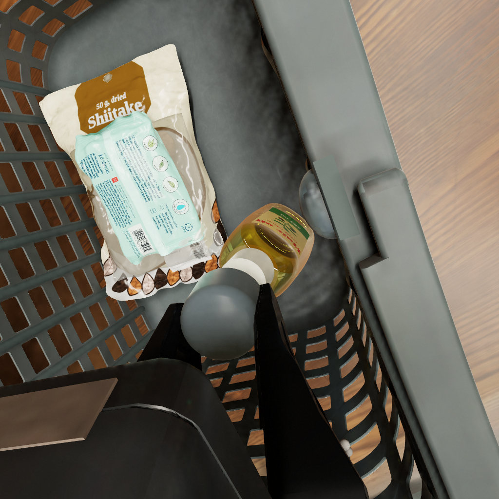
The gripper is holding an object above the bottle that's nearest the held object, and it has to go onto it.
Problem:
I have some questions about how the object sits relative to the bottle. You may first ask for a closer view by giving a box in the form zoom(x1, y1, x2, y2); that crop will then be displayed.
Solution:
zoom(160, 230, 290, 360)
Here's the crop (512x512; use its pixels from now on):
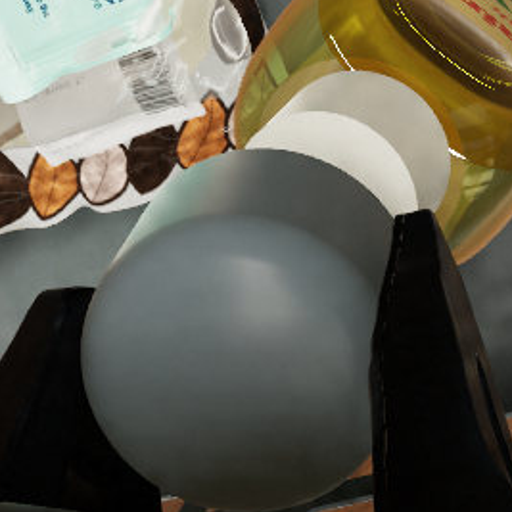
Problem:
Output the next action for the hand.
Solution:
Tilt the object's tail end 9° to the left, pivoting on its leading end. Shift the object 4 mm to the left and 3 mm toward the bottom of the picture. Then slide it straight on.
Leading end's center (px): (270, 285)
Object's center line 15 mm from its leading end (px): (246, 345)
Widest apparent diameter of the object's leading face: 292 px
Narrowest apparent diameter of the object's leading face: 264 px
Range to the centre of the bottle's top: 18.9 cm
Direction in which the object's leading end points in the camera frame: [0.11, -0.27, 0.96]
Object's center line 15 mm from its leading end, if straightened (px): (226, 340)
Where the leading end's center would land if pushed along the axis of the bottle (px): (345, 193)
